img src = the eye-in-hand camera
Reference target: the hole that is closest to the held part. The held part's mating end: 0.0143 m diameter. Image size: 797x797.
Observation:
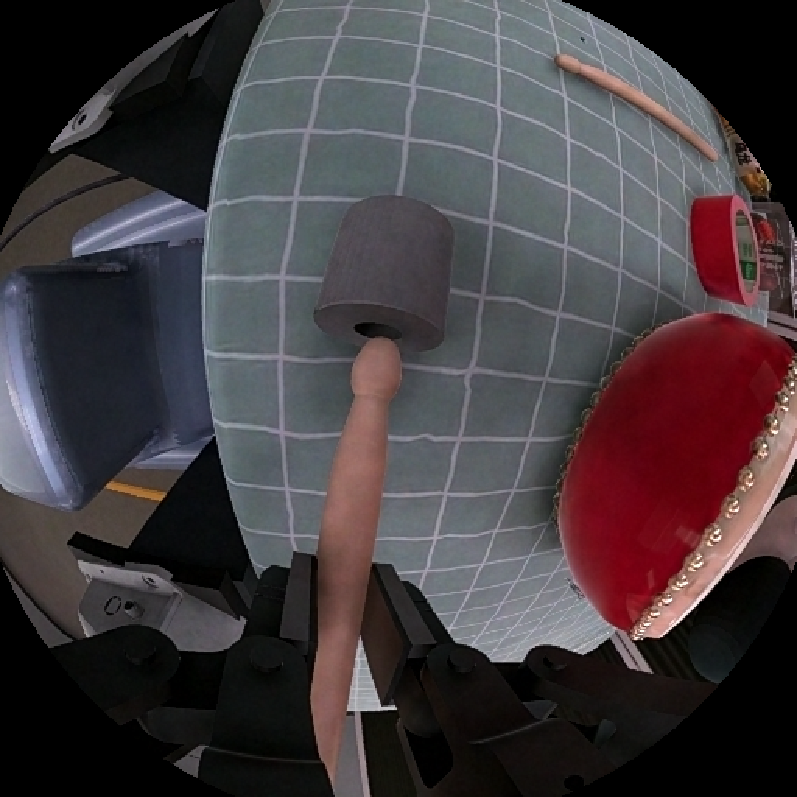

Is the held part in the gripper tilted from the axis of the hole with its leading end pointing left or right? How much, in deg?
Right, 1.3°
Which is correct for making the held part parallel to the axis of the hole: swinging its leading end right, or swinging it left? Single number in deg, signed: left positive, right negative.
1.3
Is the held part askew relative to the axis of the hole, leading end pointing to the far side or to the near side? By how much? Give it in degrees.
Far side, 7.7°
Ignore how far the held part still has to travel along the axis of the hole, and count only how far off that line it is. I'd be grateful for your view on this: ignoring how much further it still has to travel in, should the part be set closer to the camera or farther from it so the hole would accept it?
farther
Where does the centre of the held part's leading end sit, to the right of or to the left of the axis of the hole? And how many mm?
Right, 2.2 mm
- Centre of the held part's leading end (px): (383, 339)
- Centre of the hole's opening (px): (377, 332)
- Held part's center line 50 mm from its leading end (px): (351, 510)
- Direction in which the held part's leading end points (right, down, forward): [0.16, -0.95, 0.26]
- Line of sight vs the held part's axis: 64.2°
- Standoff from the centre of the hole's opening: 5.4 mm
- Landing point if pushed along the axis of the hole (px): (386, 323)
